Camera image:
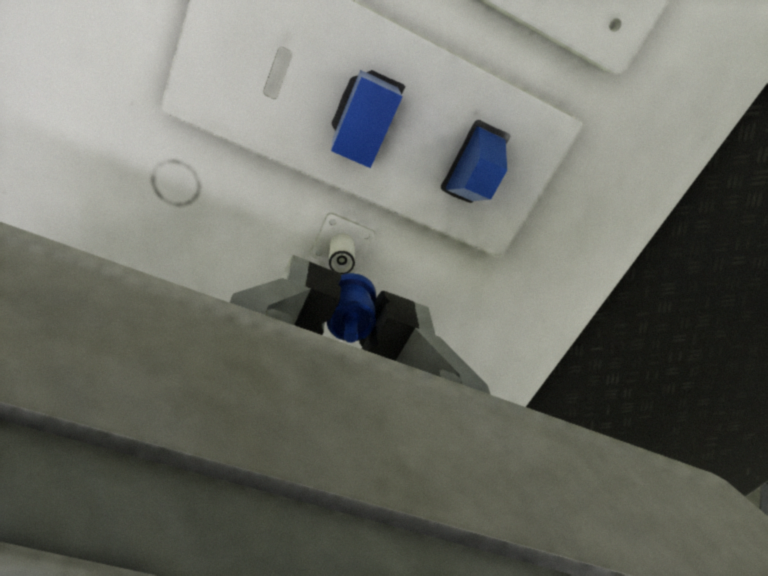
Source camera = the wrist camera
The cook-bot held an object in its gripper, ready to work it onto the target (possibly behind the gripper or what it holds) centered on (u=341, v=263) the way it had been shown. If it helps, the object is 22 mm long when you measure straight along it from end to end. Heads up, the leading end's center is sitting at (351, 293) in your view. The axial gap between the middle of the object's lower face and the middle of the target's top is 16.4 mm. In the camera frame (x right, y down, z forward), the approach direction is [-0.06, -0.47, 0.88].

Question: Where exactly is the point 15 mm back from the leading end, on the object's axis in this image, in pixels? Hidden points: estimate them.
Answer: (351, 322)
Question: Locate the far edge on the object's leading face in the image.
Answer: (351, 314)
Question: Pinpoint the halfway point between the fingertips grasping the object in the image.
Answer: (350, 298)
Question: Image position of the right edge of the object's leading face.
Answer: (376, 294)
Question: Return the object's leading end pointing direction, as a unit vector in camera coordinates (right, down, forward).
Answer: [-0.04, -0.51, 0.86]
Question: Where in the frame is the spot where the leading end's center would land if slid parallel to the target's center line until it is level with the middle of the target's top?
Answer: (351, 269)
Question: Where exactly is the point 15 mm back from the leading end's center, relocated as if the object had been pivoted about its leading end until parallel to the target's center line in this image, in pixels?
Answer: (351, 320)
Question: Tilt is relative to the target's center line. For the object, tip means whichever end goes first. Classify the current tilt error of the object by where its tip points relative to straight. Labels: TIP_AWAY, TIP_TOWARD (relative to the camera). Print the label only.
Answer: TIP_TOWARD
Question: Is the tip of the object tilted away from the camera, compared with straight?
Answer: No
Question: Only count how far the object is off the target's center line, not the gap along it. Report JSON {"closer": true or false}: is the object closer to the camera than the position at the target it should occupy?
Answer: {"closer": false}
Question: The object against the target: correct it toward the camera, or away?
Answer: toward the camera
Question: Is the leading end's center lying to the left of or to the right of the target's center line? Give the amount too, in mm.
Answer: 3 mm right
